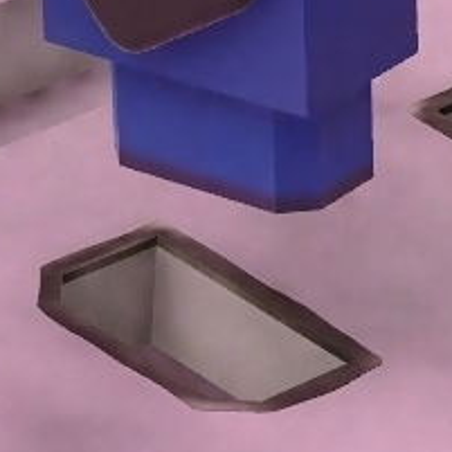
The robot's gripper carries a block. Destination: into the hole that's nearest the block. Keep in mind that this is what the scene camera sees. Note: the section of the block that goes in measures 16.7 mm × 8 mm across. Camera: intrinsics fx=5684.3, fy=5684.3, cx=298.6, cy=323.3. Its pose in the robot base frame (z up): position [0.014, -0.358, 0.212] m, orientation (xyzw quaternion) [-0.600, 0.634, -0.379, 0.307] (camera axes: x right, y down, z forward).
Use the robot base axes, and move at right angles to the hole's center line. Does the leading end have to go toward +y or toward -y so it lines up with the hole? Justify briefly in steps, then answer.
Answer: Move to the right ≈ -1.9 mm, along [-0.11, -0.99, 0.00]
Move further from the camera ≈ -0.2 mm, along [0.99, -0.11, 0.00]
y: -1.9 × -0.99 + -0.2 × -0.11 = 1.9 mm
Answer: +y
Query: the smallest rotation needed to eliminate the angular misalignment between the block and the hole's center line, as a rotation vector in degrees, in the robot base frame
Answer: [5, -5, 0]
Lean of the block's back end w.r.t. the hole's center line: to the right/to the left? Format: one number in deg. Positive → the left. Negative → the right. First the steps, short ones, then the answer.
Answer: Leading end at [233, 167]
10 mm back along its center line: [229, 26]
If it were straight, that would be at [243, 32]
The difference has a component of 14.0 px to the left
At about 15.71 px/mm, that's 14.0 / 15.71 = 0.9 mm
Its back end leans asin(0.9 / 10) = 5° that way, so its leading end points to the right
Answer: +5
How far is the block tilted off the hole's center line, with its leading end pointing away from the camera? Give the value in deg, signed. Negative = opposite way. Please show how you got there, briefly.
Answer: If it were straight, the block would be seen about 60° from end-on
It's seen about 64° from end-on
Its back end leans 64 - 60 = 4° further from the camera, so its leading end points nearer to the camera
Answer: -4
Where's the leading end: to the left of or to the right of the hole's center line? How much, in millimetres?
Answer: 1.9 mm right
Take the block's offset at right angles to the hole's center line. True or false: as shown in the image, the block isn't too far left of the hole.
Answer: True
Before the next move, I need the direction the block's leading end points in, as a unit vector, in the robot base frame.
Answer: [-0.08, -0.08, -0.99]
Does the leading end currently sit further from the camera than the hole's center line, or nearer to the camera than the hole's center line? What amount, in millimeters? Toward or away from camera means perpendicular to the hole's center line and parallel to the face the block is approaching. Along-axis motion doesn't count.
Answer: 0.2 mm further
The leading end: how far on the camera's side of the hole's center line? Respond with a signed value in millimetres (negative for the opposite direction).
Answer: -0.2
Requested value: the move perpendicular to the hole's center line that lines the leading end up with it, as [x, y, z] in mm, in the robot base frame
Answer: [0.0, 1.9, 0.0]
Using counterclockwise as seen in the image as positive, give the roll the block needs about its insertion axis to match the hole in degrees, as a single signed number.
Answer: -11
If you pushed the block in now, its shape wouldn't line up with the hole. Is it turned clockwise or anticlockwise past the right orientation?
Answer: It's turned anticlockwise past it.
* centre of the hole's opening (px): [194, 322]
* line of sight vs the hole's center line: 58 degrees
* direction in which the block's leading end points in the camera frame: [0.02, 0.89, 0.46]
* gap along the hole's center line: 11.8 mm
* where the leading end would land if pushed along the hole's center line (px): [223, 322]
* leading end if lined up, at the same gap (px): [204, 167]
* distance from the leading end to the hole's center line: 1.9 mm
